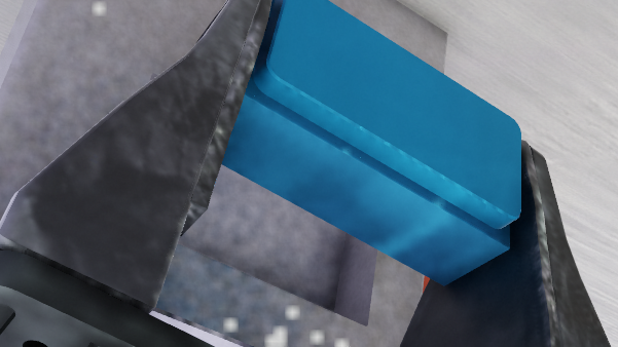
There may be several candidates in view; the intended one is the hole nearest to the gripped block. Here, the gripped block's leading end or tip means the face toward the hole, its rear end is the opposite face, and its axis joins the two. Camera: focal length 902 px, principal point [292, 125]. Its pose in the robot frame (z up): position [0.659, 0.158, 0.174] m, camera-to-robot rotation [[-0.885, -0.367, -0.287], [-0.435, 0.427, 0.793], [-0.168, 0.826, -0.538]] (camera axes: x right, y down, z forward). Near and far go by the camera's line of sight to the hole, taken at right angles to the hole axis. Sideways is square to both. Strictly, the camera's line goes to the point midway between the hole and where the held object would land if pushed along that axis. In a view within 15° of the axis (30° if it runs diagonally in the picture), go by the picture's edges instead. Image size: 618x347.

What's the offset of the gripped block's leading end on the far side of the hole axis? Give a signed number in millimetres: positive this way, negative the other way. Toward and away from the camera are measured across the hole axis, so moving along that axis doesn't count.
2.3
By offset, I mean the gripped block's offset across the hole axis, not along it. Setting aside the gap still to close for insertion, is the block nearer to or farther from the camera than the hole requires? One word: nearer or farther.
farther
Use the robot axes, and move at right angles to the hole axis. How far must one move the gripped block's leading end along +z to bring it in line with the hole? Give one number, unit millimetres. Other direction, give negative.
2.1
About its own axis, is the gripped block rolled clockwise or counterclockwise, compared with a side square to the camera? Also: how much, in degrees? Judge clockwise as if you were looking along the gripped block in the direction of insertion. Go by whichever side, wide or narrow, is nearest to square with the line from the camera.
counterclockwise, 29 degrees
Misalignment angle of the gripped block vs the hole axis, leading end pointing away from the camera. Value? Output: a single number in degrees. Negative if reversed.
-4
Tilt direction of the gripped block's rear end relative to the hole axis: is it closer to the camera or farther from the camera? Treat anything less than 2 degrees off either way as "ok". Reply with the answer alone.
farther
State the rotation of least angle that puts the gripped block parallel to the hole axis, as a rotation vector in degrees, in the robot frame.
[-8, 1, -3]
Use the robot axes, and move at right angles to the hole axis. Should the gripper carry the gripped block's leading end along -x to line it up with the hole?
no
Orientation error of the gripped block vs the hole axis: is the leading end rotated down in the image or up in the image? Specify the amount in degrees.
down, 8 degrees
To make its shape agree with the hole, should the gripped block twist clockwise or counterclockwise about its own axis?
counterclockwise
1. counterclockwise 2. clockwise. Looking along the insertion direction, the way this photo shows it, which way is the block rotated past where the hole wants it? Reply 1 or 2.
2
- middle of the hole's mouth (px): [262, 202]
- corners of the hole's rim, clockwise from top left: [152, 72], [384, 194], [367, 327], [107, 212]
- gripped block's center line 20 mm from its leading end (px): [394, 110]
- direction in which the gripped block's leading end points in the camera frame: [-0.54, 0.50, 0.68]
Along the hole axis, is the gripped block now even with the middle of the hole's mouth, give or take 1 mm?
no
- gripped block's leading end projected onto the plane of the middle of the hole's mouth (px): [268, 196]
